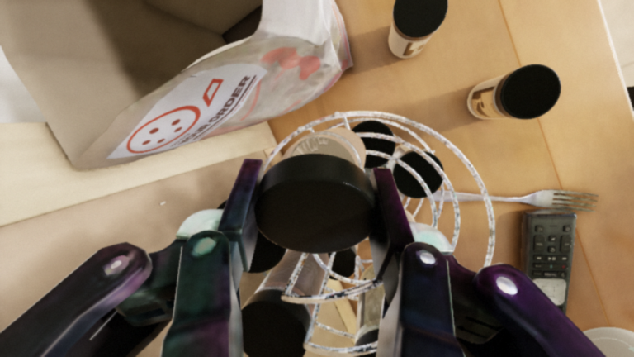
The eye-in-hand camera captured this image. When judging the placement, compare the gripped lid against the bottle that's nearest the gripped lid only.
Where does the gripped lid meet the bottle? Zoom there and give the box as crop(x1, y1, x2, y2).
crop(180, 60, 400, 280)
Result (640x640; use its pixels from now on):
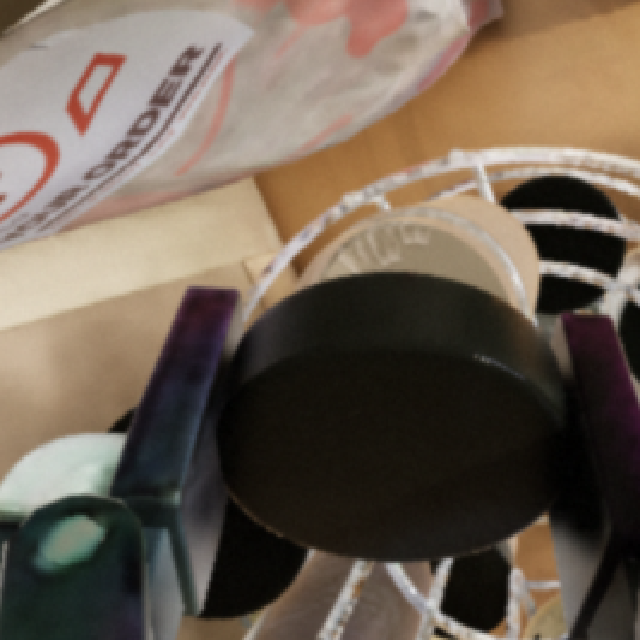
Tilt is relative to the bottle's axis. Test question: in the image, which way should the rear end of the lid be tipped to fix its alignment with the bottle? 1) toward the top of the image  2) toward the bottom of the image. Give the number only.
1
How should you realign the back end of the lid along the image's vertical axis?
Tilt it up
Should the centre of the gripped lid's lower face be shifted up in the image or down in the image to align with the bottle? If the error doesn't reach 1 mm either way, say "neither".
Up
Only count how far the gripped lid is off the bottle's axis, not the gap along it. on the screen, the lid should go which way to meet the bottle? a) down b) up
b
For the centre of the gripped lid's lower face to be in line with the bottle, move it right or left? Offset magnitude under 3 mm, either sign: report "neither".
Left
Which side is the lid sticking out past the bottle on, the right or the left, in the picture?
right
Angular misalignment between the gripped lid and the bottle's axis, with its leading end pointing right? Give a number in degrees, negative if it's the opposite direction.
-8.3
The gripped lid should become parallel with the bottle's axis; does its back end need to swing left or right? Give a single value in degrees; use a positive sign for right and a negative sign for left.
-8.3
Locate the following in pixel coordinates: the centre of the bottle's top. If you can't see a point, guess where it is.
[411, 326]
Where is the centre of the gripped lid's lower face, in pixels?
[395, 399]
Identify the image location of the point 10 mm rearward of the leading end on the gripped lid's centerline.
[393, 457]
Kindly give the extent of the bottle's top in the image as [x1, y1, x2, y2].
[314, 224, 511, 422]
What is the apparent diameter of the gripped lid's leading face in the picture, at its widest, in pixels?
333 px
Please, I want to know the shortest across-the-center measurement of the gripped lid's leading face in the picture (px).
224 px
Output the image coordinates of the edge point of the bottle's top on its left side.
[313, 322]
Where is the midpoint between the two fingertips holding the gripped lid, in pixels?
[397, 350]
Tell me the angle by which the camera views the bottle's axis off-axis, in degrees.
14.9 deg
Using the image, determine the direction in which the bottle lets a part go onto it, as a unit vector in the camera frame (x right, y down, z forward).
[0.20, -0.21, 0.96]
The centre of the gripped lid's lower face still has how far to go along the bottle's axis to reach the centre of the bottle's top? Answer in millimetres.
Unclear from nearly end-on: roughly 32 to 47 mm. A look from the side would settle it.
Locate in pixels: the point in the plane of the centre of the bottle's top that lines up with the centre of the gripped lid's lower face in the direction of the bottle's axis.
[436, 343]
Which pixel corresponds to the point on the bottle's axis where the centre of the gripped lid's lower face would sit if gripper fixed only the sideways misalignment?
[362, 376]
